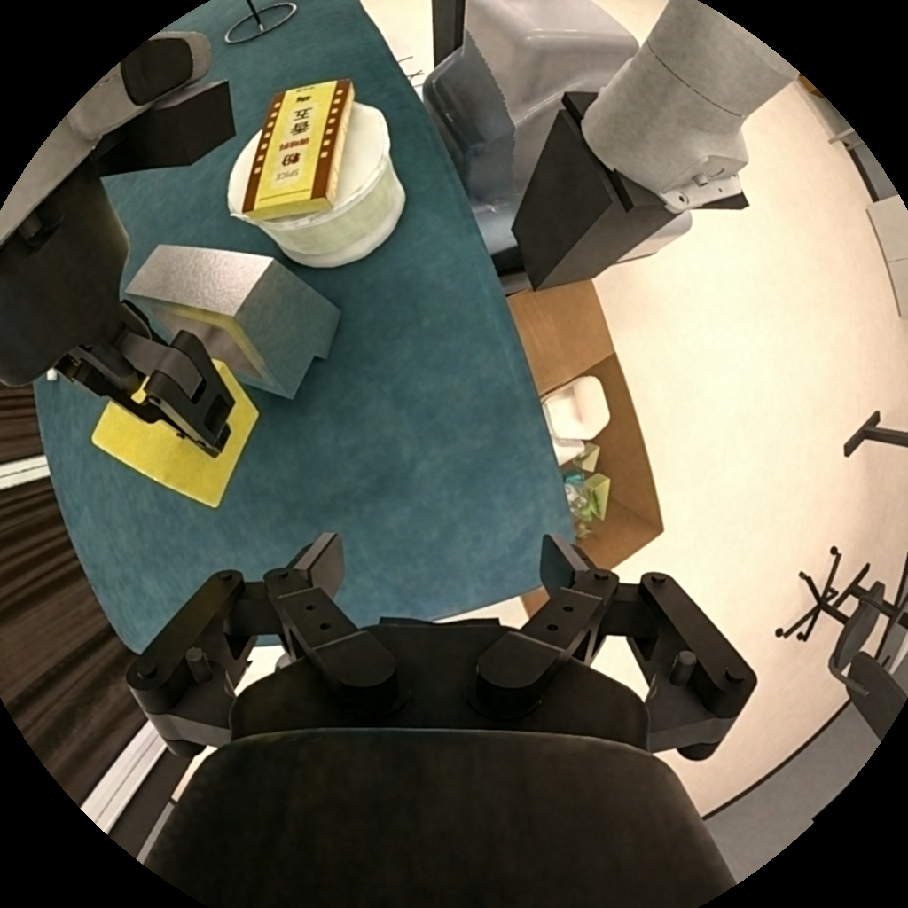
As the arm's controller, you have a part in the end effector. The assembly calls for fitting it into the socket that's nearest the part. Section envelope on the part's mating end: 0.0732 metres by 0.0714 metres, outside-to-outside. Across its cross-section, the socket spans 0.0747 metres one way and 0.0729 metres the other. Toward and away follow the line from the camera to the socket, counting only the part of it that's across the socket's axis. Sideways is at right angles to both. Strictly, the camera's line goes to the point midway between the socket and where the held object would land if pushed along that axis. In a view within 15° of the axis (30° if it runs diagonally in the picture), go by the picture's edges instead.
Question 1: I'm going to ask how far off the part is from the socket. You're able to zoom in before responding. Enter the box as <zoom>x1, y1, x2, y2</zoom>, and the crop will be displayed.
<zoom>60, 230, 380, 550</zoom>
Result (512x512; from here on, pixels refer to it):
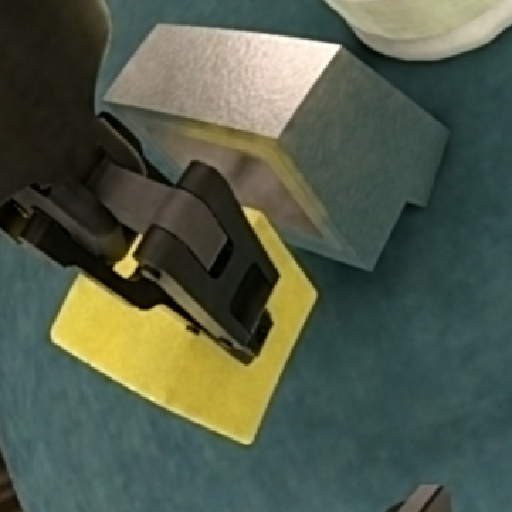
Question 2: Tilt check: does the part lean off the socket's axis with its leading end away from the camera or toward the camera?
away
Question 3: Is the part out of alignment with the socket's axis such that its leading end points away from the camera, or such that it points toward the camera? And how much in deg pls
away, 4°
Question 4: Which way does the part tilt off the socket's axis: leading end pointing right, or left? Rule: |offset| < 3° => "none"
right
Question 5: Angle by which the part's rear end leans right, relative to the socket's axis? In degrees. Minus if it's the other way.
-4
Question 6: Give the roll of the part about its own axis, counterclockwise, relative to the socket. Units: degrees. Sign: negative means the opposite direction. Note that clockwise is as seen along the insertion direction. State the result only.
-1
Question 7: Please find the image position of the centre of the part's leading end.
[231, 234]
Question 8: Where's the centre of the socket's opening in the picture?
[235, 184]
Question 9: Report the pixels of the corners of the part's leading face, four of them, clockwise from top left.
[139, 169], [263, 210], [323, 294], [210, 250]
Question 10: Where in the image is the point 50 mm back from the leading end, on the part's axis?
[173, 342]
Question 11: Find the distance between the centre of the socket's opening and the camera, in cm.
26.2 cm
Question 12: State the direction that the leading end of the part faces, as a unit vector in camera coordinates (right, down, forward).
[0.29, -0.89, 0.35]
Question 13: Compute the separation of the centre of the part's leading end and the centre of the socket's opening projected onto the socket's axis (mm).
20.1 mm
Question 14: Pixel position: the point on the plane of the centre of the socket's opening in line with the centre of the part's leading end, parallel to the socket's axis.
[254, 192]
